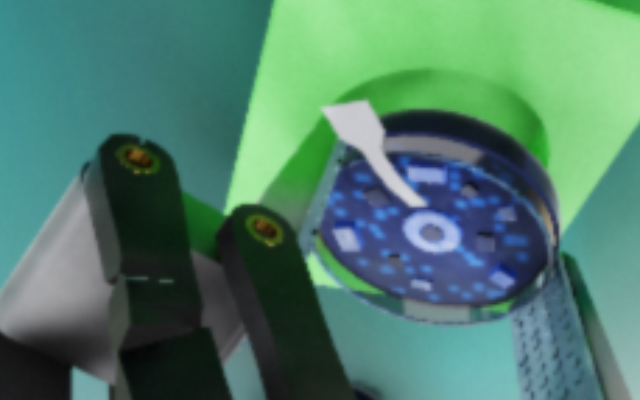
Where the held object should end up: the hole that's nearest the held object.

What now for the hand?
Tilt the held object's back end 12° to the right and 3° away from the viewer, pivoting on its leading end. Shift the held object 3.7 mm to the left and 3.5 mm toward the viewer. Then push it straight in.
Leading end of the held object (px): [444, 190]
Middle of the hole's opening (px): [431, 161]
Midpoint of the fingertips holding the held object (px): [434, 213]
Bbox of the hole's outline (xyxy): [309, 68, 549, 235]
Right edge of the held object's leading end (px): [552, 206]
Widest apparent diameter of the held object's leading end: 217 px
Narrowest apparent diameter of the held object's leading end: 152 px
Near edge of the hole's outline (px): [432, 68]
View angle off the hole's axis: 47°
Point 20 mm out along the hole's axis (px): [430, 217]
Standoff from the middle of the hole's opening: 7.9 mm
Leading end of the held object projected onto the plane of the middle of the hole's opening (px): [444, 169]
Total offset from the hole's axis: 5.1 mm
